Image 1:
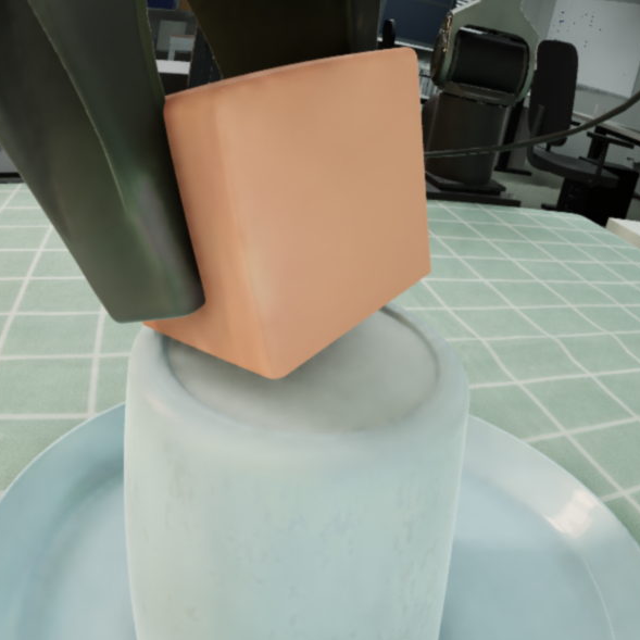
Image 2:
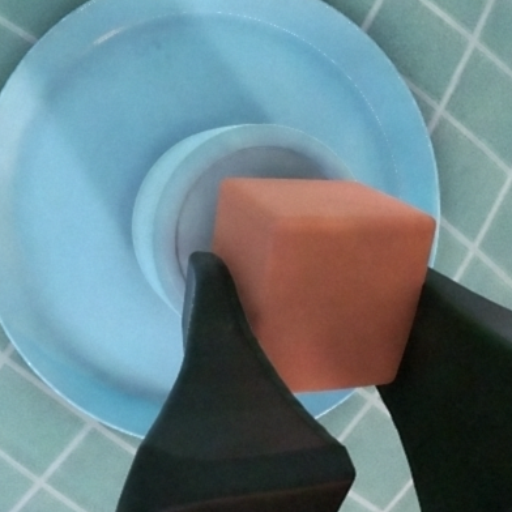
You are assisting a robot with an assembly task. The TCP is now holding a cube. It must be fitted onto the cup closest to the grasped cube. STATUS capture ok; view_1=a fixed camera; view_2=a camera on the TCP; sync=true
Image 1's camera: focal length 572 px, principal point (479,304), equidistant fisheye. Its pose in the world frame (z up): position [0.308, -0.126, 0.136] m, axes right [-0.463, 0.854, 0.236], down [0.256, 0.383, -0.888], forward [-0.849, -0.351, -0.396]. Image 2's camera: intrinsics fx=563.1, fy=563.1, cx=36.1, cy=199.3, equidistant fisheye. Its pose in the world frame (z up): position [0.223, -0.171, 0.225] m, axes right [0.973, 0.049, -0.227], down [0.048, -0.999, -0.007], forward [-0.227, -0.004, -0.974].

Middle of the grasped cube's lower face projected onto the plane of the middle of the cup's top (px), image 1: (279,346)
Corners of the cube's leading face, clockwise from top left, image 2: (217,173), (361,181), (335,322), (199,323)
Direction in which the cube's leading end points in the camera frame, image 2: [0.06, -0.24, 0.97]
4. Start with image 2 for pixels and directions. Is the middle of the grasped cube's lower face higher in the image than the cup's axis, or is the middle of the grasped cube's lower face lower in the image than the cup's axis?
Lower
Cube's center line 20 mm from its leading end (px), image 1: (260,167)
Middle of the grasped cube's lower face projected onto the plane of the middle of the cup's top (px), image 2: (275,250)
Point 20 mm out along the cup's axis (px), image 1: (316,231)
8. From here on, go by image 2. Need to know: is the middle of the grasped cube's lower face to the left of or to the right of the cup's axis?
Right
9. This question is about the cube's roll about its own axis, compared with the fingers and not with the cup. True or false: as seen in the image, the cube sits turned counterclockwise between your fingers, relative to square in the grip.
False
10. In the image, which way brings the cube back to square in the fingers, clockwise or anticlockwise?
anticlockwise
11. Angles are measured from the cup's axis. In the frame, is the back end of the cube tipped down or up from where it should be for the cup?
down
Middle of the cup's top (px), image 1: (302,348)
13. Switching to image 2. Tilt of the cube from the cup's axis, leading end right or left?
Left
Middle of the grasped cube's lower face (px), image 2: (282,253)
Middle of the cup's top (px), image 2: (266,239)
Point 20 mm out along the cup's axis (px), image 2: (282,245)
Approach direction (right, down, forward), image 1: [-0.24, 0.89, 0.40]
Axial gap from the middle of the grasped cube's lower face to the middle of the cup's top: 9 mm
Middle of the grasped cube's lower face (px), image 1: (284,295)
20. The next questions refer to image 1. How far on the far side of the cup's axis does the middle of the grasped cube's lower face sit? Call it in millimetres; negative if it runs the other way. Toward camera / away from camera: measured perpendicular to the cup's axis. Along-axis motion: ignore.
0
